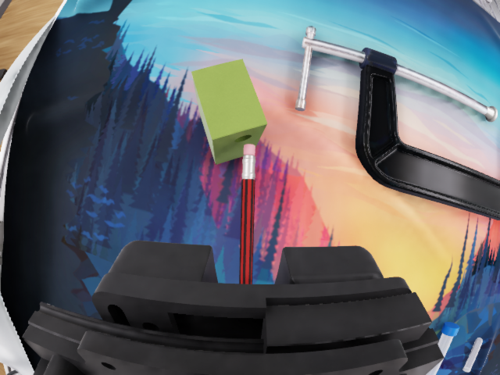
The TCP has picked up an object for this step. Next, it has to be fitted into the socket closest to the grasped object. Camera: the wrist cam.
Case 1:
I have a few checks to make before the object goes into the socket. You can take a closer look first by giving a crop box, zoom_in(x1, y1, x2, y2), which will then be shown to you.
zoom_in(190, 110, 290, 210)
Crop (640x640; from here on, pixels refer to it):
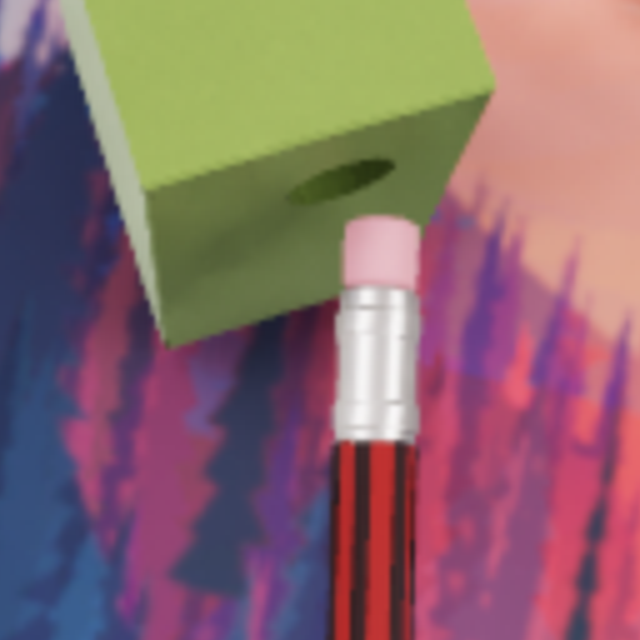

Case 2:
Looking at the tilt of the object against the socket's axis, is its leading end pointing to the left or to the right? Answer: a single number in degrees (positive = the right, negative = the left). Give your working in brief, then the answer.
Leading end at (381,223)
30 mm back along its center line: (373,527)
If it were straight, that would be at (480,511)
The difference has a component of 106.4 px to the left
At about 10.38 px/mm, that's 106.4 / 10.38 = 10.3 mm
Its tail end leans asin(10.3 / 30) = 20° that way, so its leading end points to the right
Answer: 20

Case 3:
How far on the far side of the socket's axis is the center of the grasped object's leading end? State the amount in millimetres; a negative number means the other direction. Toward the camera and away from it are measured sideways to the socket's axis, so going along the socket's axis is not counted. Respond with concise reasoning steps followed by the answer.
Leading end at (381,223), socket at (340,181)
Gap along the axis ≈ 6.9 mm
Pushed straight in, it lands at (359,159)
Its miss has a component of 14.8 px nearer to the camera
Scale that way ≈ 2.57 px/mm
Offset = 14.8 / 2.57 = 5.8 mm
Answer: -5.8
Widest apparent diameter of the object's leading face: 73 px
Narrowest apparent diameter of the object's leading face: 17 px
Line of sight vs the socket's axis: 75 deg
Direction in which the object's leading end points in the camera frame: [0.03, -1.00, 0.07]
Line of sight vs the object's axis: 77 deg
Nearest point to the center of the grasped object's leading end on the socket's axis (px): (361,243)
